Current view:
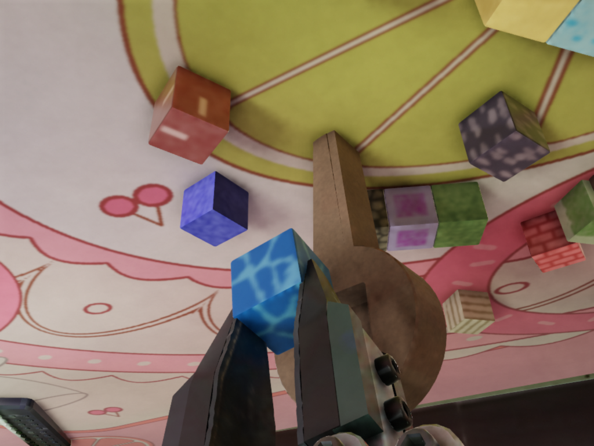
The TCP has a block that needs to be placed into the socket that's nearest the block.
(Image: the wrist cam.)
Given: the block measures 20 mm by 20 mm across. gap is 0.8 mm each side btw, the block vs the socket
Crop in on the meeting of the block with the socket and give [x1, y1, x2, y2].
[190, 210, 390, 410]
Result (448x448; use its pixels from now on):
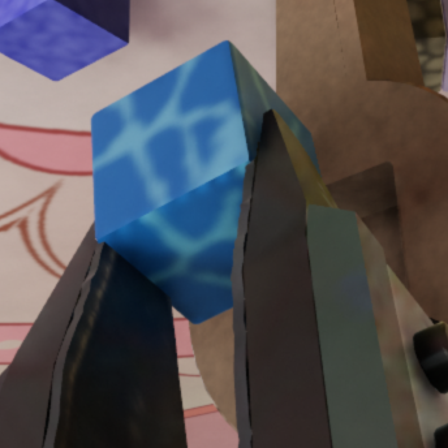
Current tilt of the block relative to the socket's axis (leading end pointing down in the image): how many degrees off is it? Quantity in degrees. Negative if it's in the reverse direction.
+13
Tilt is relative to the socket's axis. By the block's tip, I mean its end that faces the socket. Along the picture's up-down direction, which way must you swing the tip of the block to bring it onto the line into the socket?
Upward
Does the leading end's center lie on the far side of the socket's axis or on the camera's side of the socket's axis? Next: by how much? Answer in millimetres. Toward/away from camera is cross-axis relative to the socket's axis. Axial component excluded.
2.9 mm to the camera's side
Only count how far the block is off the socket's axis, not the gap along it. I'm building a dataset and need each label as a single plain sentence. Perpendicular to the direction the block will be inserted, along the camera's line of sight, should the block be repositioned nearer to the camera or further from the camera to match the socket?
It should be repositioned further from the camera.
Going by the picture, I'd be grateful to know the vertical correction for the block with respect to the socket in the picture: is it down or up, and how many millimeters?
Up, 0.9 mm
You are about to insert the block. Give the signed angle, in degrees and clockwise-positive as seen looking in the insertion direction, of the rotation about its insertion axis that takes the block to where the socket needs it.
+13°
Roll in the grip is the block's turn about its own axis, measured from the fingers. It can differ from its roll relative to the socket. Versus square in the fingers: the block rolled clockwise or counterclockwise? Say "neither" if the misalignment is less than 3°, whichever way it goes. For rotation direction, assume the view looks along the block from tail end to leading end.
neither
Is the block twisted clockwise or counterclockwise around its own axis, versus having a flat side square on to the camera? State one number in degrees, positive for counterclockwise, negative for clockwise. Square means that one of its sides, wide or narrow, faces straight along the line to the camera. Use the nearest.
-26
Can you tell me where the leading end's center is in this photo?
(256, 227)
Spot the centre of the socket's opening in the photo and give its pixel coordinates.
(332, 257)
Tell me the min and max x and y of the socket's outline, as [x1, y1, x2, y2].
[265, 159, 410, 357]
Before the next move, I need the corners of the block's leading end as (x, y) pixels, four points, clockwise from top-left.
(180, 202), (313, 132), (343, 257), (194, 329)
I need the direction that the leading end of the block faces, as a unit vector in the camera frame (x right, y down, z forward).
[0.53, 0.61, 0.59]
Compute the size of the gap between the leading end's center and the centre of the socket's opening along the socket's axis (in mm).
18.6
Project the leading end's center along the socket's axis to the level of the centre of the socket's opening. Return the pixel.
(345, 272)
